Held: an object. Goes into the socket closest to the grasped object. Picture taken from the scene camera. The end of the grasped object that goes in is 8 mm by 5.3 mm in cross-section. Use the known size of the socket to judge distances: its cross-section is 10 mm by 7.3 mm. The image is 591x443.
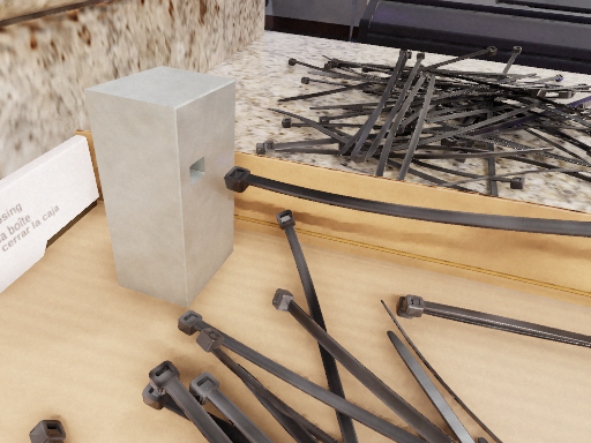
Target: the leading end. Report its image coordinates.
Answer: (227, 177)
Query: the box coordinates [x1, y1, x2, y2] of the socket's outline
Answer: [189, 155, 204, 186]
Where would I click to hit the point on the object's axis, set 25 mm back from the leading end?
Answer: (298, 186)
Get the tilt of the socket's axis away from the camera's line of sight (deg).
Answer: 63
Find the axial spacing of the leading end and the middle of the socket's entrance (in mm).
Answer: 11
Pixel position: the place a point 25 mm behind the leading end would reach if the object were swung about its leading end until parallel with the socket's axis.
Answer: (298, 193)
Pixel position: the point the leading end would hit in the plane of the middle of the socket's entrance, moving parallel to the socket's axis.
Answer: (197, 170)
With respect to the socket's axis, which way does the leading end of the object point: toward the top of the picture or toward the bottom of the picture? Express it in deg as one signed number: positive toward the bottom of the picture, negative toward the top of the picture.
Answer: 5
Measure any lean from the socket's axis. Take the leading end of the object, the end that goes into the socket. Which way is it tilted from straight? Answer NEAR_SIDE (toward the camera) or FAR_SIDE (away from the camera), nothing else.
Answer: FAR_SIDE
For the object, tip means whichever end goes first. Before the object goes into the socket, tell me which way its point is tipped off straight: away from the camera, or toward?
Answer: Away
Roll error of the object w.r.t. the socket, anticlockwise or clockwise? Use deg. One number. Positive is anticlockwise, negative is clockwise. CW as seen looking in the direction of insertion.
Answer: 14
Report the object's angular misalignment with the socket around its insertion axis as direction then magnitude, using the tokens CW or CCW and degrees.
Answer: CCW 14
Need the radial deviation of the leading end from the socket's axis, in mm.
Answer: 0
